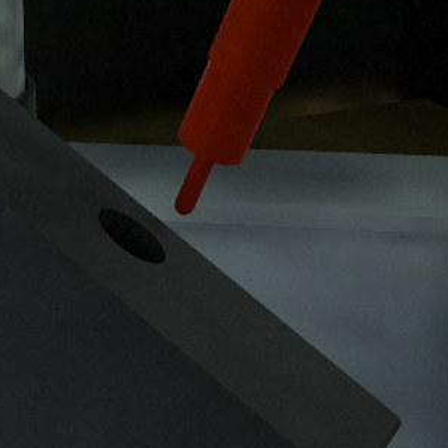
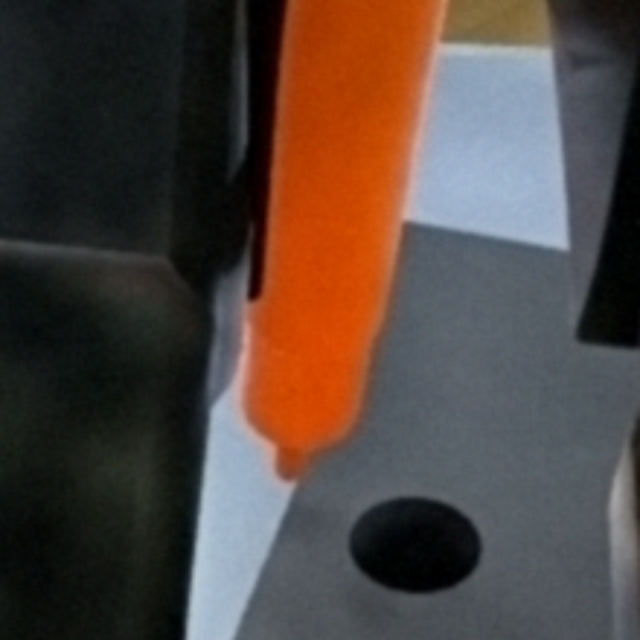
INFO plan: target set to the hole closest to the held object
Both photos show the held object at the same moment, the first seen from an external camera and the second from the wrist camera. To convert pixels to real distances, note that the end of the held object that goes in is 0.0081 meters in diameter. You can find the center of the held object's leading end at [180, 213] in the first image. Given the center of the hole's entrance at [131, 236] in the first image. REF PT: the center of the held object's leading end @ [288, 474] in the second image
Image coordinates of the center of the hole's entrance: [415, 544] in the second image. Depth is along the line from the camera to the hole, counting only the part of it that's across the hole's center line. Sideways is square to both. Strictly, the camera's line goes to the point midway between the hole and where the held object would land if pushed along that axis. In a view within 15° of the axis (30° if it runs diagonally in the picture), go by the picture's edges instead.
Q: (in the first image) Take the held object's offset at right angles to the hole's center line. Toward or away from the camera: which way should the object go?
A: Toward the camera
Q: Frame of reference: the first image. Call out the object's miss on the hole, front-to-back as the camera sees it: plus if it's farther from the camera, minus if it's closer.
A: +9.6 mm
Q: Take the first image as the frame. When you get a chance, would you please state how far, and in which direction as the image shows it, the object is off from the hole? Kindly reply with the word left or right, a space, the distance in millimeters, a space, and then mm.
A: right 2.9 mm
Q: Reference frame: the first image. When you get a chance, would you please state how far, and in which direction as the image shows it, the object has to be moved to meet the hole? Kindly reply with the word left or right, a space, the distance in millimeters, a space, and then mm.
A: left 2.9 mm
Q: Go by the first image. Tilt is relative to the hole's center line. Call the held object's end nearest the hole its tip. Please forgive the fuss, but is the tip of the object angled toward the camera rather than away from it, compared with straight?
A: No
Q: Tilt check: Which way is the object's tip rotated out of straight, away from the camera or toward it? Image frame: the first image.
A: The tip is rotated 6° away from the camera.
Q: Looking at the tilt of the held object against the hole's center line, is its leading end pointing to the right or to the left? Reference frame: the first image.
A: Right
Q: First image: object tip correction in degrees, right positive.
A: -13
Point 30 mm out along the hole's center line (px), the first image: [287, 33]
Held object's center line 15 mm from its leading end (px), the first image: [228, 106]
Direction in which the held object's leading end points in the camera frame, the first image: [-0.30, 0.83, 0.46]
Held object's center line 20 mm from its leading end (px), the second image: [313, 305]
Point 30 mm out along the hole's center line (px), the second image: [440, 199]
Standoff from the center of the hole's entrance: 2.2 mm
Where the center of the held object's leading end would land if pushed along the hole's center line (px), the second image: [288, 496]
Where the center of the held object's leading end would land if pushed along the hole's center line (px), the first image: [170, 227]
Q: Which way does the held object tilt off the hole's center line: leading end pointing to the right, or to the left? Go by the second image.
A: Left
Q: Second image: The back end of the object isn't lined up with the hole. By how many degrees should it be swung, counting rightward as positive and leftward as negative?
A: -5°
